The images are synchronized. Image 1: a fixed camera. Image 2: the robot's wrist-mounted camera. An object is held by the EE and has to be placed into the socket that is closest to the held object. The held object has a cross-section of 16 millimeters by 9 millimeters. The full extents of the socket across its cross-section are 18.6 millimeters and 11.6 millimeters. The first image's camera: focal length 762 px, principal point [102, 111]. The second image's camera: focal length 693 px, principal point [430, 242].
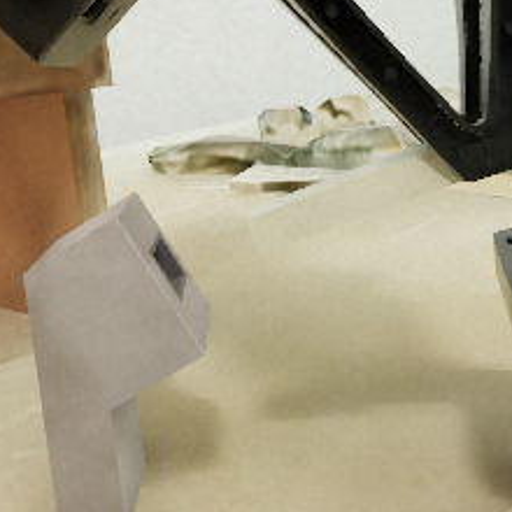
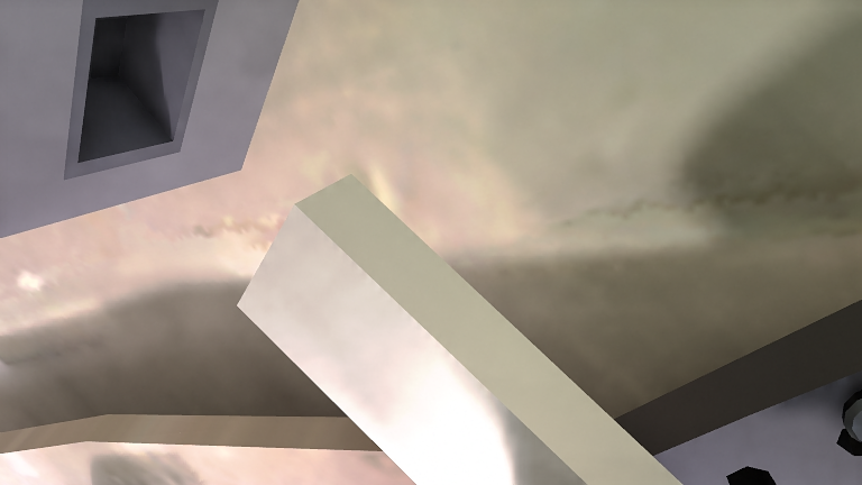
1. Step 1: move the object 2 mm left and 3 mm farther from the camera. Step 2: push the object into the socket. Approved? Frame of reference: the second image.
No. That move goes the wrong way. Tilt the object's tail end 6° left and 9° closer to the camera, pivoting on its leading end. Roll it 4° counterclockwise, as seen from its tail end. Move the object 2 mm left and 3 mm closer to the camera. Then guide it straight in.
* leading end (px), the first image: [254, 231]
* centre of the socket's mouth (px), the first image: [169, 264]
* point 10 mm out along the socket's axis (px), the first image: [201, 244]
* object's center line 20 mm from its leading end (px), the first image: [330, 202]
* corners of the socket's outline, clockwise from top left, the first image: [160, 236], [184, 273], [178, 294], [152, 254]
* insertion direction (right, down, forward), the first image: [-0.82, 0.54, 0.19]
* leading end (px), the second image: [292, 240]
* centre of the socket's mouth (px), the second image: [139, 88]
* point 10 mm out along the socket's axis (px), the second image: [192, 151]
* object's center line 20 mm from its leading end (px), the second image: [435, 378]
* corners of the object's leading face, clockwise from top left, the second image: [294, 204], [351, 173], [291, 269], [236, 305]
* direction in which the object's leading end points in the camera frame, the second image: [-0.73, -0.68, 0.11]
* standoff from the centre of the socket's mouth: 23 mm
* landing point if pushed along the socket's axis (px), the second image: [167, 94]
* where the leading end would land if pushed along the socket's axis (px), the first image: [176, 277]
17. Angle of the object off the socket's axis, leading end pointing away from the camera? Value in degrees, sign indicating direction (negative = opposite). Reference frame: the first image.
+1
